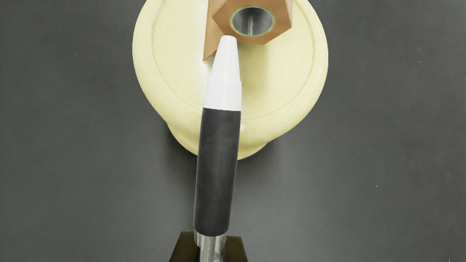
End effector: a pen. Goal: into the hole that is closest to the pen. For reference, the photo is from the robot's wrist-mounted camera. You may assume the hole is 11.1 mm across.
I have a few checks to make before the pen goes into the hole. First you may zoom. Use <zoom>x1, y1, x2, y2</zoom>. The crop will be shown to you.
<zoom>120, 0, 370, 250</zoom>
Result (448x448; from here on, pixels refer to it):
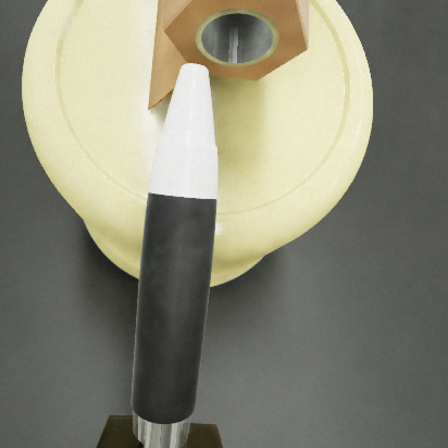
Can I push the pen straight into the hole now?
Not yet. Tilt the pen's rear end 2° right and 18° closer to the camera, pivoting on its leading end. Move the pen 6 mm right and 3 mm farther from the camera. Then slide it straight in.
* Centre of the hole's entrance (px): (236, 40)
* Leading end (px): (194, 67)
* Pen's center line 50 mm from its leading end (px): (165, 386)
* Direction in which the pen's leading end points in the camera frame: [0.10, -0.99, -0.14]
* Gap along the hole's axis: 7 mm
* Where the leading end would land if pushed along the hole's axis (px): (197, 25)
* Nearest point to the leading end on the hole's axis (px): (234, 81)
